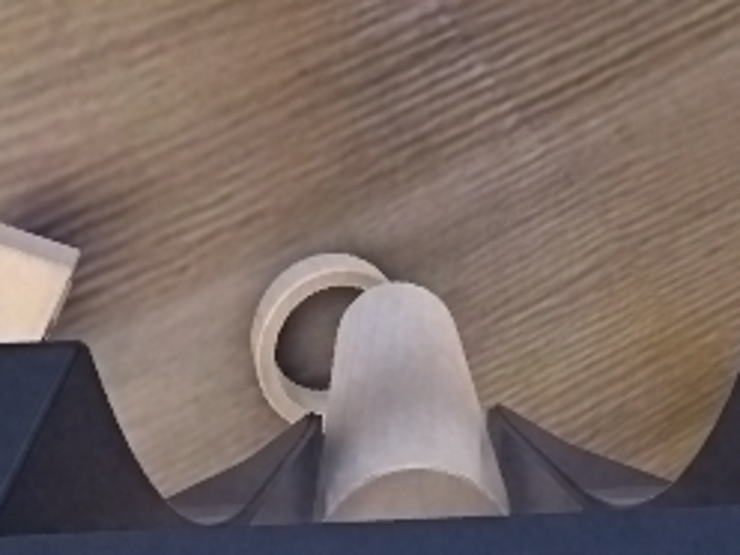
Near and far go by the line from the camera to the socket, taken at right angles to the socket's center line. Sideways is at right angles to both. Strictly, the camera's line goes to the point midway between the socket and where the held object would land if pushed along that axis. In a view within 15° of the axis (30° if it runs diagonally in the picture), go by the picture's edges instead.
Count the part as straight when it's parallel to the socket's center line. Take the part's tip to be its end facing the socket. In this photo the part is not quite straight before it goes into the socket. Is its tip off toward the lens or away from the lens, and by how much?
Away from the lens, 9°
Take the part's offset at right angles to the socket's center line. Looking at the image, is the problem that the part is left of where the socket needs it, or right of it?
It's right of it.
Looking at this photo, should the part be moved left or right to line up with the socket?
It should be moved left.
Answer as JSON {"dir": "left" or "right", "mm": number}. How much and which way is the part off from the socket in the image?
{"dir": "right", "mm": 13.2}
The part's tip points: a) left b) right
b
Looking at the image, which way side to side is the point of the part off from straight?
Right
